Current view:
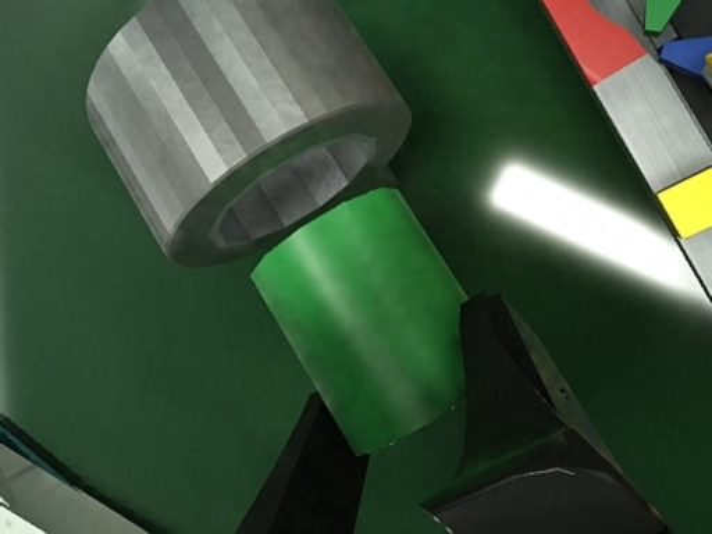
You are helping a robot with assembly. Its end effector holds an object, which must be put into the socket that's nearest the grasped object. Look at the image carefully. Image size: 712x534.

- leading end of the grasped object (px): (325, 235)
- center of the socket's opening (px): (296, 194)
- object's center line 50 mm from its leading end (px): (421, 392)
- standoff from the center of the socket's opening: 13.2 mm
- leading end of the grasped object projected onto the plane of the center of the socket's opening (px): (301, 197)
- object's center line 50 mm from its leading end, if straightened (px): (422, 391)
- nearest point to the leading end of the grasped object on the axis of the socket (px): (320, 234)
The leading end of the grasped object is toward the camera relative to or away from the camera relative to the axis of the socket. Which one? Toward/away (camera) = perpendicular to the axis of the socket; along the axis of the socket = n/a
away
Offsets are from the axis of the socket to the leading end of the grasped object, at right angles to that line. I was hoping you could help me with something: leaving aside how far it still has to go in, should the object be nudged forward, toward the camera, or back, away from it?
forward
